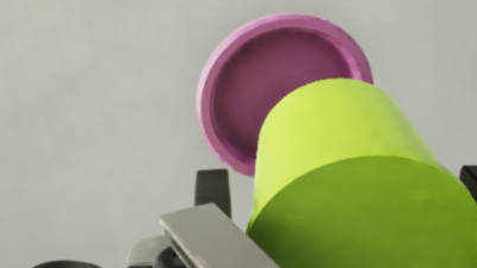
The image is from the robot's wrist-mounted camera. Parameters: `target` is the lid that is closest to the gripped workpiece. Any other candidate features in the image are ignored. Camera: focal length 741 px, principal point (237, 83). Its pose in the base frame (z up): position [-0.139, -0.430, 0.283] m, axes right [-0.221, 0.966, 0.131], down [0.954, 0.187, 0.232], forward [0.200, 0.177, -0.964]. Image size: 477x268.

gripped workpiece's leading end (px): (332, 140)
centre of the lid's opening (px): (286, 100)
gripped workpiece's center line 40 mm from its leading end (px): (366, 234)
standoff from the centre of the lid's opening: 2.4 cm
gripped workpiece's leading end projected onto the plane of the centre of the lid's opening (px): (310, 114)
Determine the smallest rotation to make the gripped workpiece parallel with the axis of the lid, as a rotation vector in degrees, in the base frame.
[-2, -11, 0]
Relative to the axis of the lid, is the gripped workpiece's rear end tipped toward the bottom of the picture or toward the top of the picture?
down
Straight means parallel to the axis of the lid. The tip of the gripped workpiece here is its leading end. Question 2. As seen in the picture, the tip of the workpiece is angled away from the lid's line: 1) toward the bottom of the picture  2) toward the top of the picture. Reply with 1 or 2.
2
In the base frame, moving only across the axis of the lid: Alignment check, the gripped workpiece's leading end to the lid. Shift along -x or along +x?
-x
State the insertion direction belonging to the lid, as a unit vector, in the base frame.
[0.00, 0.00, -1.00]
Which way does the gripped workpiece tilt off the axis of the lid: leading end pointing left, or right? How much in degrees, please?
right, 4°
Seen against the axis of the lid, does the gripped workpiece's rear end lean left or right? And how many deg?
left, 4°
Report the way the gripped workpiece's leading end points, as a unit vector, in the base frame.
[-0.19, 0.03, -0.98]
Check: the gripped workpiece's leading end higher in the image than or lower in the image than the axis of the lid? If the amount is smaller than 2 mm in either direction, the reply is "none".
lower
